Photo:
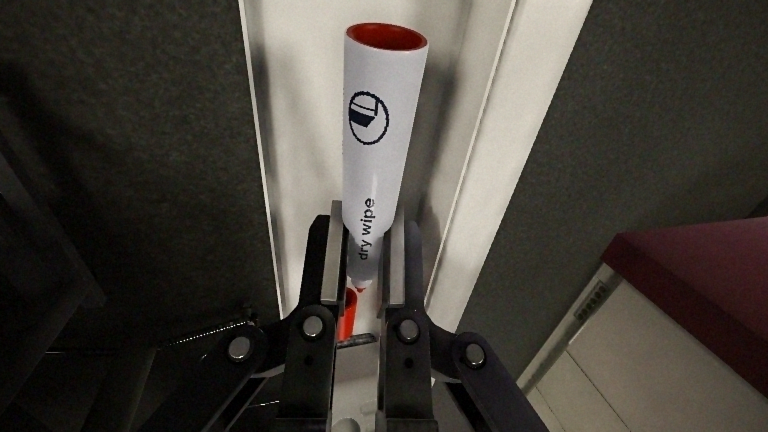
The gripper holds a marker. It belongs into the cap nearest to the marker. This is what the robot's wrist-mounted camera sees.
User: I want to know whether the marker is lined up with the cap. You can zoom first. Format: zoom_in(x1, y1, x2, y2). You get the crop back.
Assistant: zoom_in(320, 230, 420, 330)
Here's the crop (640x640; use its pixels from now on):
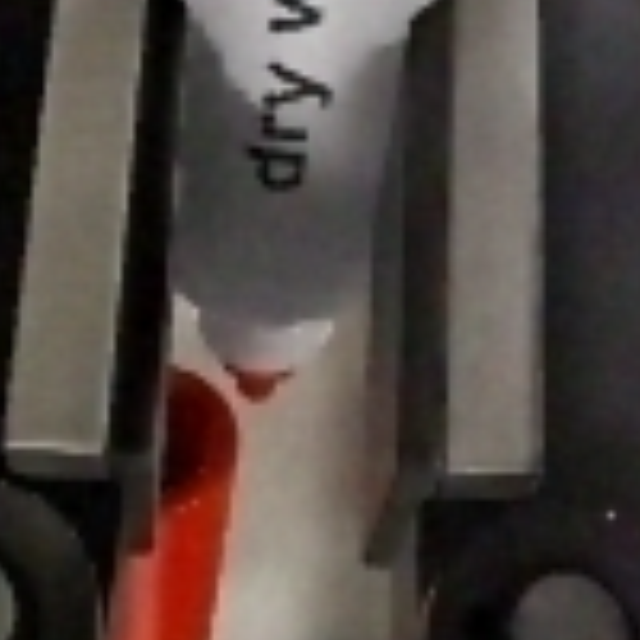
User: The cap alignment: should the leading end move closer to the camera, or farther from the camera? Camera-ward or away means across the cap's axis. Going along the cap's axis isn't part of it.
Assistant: Farther
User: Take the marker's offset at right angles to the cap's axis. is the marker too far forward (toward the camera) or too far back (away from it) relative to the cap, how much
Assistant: too far forward, 2.1 mm
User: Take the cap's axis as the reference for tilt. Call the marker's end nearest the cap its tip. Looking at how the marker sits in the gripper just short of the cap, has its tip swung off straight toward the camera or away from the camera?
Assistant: Its tip has swung 12° away from the camera.
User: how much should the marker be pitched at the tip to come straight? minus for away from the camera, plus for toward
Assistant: +12°
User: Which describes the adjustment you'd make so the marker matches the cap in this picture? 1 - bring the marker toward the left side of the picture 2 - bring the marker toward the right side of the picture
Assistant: 1
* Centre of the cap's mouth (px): [140, 433]
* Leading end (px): [255, 397]
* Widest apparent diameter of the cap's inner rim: 145 px
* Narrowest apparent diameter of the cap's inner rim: 114 px
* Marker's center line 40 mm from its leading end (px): [288, 86]
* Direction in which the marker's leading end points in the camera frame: [-0.11, 0.67, 0.73]
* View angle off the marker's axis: 28°
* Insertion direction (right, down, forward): [-0.10, 0.82, 0.57]
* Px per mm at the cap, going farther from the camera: 9.9
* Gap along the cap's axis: 7.1 mm
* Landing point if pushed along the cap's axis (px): [250, 456]
